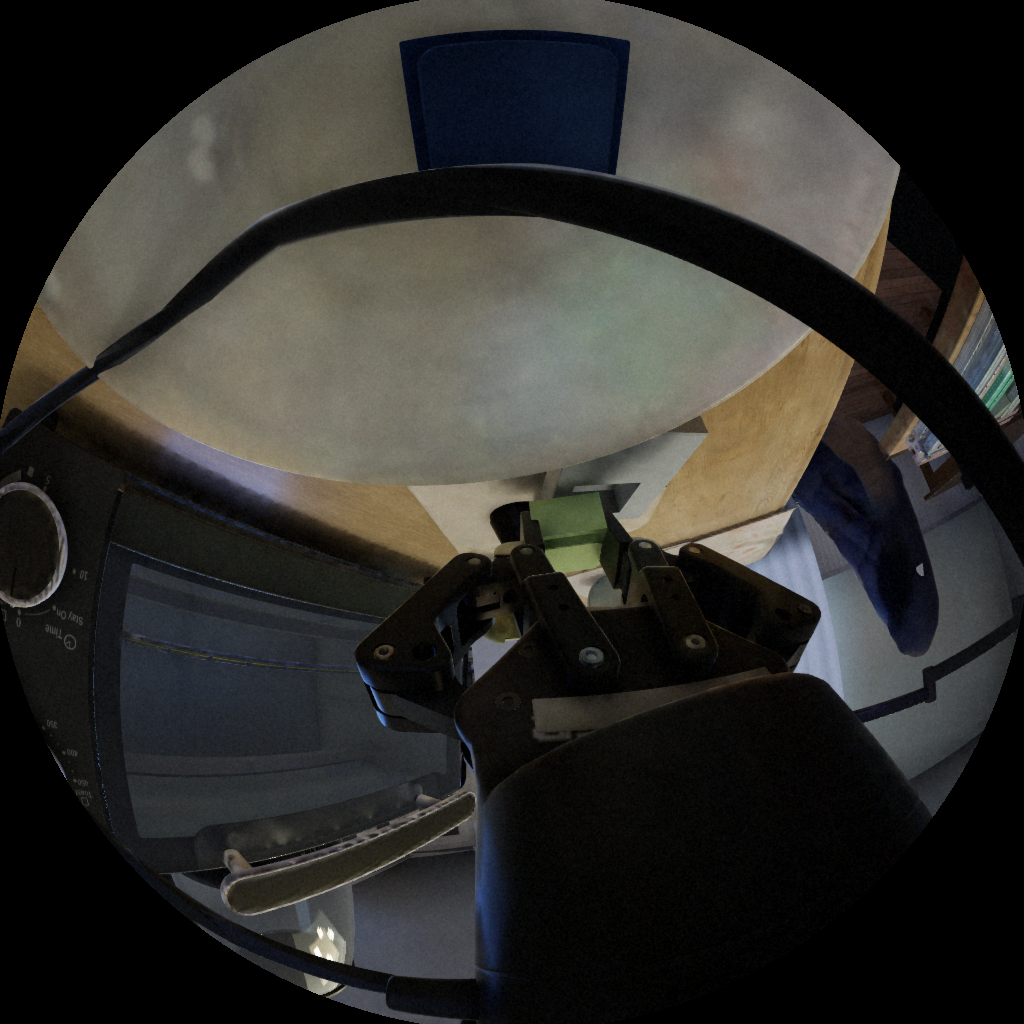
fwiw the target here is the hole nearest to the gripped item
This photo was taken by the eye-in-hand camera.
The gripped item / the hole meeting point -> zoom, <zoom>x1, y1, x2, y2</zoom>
<zoom>440, 370, 730, 660</zoom>
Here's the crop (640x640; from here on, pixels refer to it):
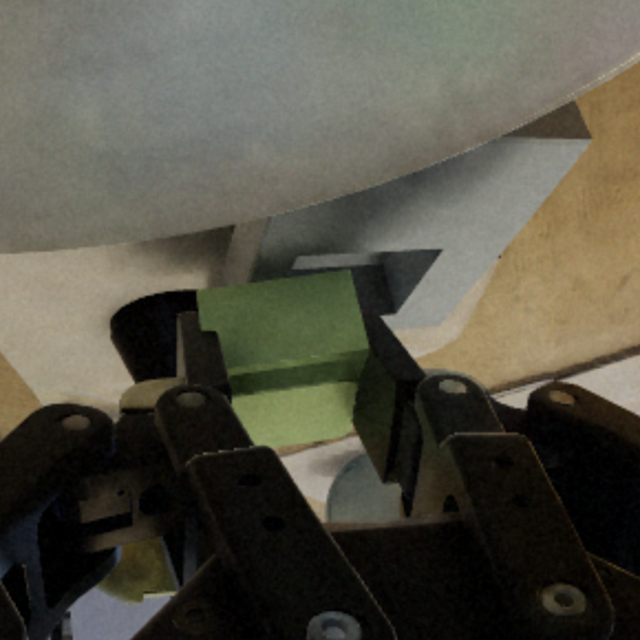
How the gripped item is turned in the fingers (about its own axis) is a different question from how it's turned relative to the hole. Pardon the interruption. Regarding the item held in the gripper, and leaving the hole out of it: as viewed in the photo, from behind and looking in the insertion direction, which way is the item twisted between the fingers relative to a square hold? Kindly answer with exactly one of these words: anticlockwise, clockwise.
anticlockwise
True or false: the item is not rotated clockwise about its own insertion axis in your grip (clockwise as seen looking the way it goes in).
True
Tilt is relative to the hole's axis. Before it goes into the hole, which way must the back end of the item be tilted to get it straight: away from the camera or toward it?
The back end must be tilted 10° away from the camera.
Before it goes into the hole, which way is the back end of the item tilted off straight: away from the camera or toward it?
The back end is tilted 10° toward the camera.
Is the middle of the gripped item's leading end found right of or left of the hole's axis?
left
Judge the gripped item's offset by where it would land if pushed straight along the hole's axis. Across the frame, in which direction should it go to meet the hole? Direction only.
right
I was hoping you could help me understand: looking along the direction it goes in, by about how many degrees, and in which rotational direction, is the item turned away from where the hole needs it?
10° counterclockwise
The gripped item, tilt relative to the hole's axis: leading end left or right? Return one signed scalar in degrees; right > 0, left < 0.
-1
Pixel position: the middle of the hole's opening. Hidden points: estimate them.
(352, 288)
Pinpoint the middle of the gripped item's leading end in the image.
(274, 321)
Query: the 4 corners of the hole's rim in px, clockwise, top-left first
(297, 256), (444, 248), (395, 314), (267, 324)
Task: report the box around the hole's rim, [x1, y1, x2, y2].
[267, 248, 444, 324]
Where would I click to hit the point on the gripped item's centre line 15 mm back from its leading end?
(285, 381)
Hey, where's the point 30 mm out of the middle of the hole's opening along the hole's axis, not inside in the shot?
(379, 414)
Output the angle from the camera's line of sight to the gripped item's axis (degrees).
57
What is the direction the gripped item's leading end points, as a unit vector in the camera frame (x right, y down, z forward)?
[-0.07, -0.82, 0.57]
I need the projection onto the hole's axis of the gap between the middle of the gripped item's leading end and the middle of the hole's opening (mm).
6.1
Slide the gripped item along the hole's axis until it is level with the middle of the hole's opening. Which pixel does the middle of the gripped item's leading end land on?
(270, 296)
